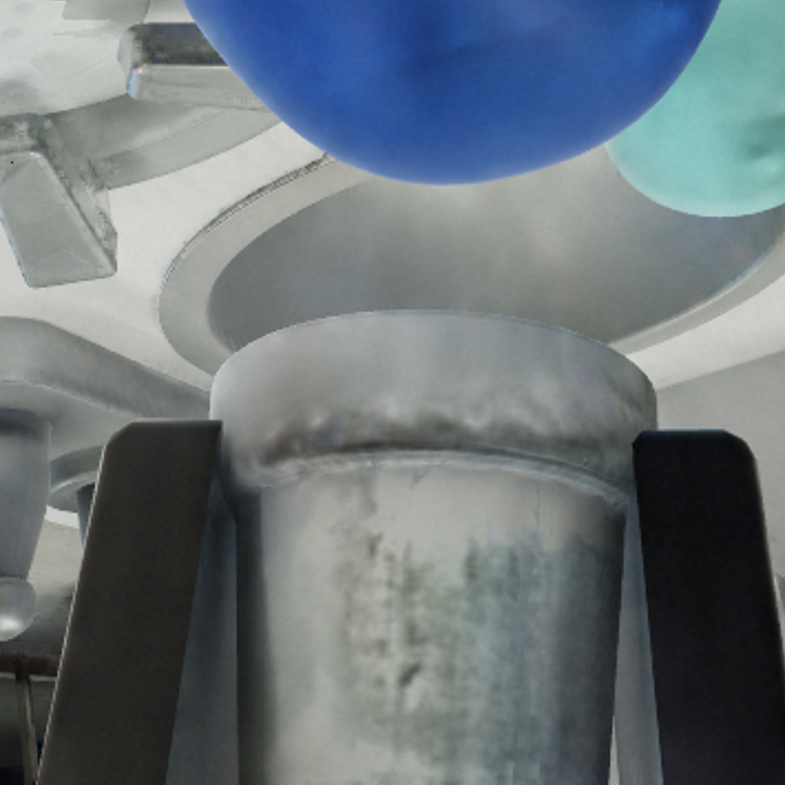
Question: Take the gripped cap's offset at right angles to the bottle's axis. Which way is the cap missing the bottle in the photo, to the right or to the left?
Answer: It's missing it to the left.

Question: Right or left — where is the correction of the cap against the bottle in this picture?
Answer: Right

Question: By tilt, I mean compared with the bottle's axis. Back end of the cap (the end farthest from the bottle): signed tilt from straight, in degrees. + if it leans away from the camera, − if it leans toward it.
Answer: -4°

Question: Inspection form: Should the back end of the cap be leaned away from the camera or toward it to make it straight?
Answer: The back end should be leaned 4° away from the camera.

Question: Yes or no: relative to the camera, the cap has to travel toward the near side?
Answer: No

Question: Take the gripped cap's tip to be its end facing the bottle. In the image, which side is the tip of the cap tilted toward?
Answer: Right

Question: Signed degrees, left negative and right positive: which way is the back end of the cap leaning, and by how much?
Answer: -11°
